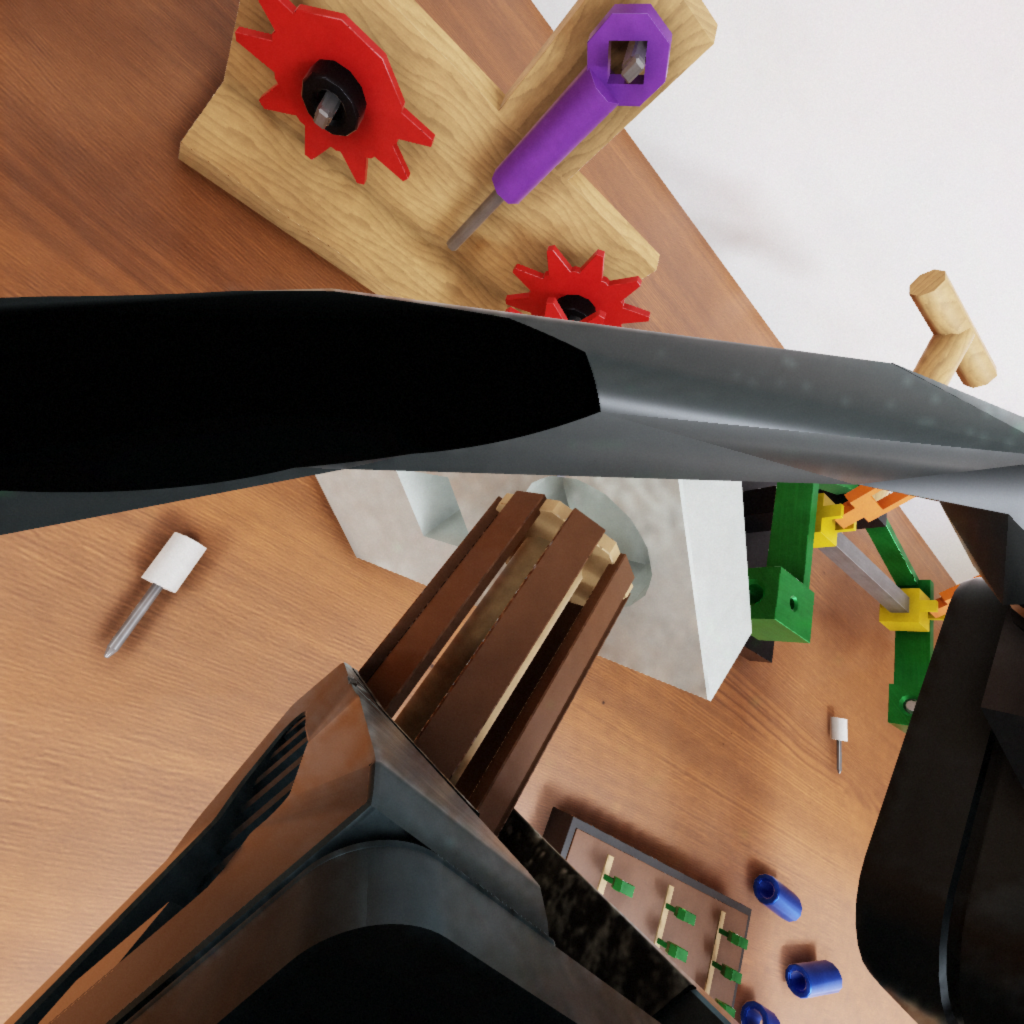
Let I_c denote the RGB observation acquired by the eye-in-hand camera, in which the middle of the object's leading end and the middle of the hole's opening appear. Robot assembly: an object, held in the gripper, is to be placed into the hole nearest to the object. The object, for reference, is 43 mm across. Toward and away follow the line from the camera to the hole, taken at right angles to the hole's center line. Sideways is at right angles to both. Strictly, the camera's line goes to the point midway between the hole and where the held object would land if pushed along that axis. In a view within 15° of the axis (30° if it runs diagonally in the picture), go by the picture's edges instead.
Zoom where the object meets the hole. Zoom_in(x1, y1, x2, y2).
zoom_in(250, 370, 710, 830)
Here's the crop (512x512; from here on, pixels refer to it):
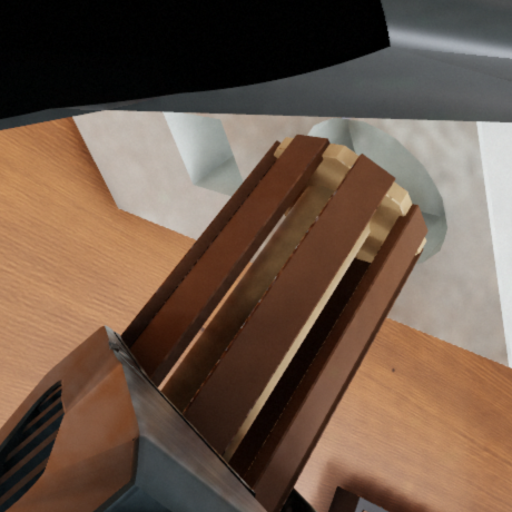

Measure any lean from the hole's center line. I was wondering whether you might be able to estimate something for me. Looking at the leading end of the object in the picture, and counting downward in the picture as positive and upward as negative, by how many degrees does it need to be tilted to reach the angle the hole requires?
+11°

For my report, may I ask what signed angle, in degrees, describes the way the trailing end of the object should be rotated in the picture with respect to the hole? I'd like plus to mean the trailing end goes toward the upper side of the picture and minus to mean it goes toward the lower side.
+11°

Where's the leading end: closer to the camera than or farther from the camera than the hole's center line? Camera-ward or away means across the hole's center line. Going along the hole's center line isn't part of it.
Closer

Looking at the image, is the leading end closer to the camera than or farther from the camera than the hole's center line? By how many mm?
Closer, 4.1 mm
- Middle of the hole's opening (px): (368, 194)
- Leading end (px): (343, 200)
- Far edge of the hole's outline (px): (333, 227)
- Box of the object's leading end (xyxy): [268, 133, 427, 258]
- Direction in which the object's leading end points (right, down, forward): [0.53, -0.69, 0.49]
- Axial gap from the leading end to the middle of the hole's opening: 9.6 mm
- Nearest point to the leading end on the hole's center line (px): (345, 216)
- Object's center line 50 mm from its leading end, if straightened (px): (191, 344)
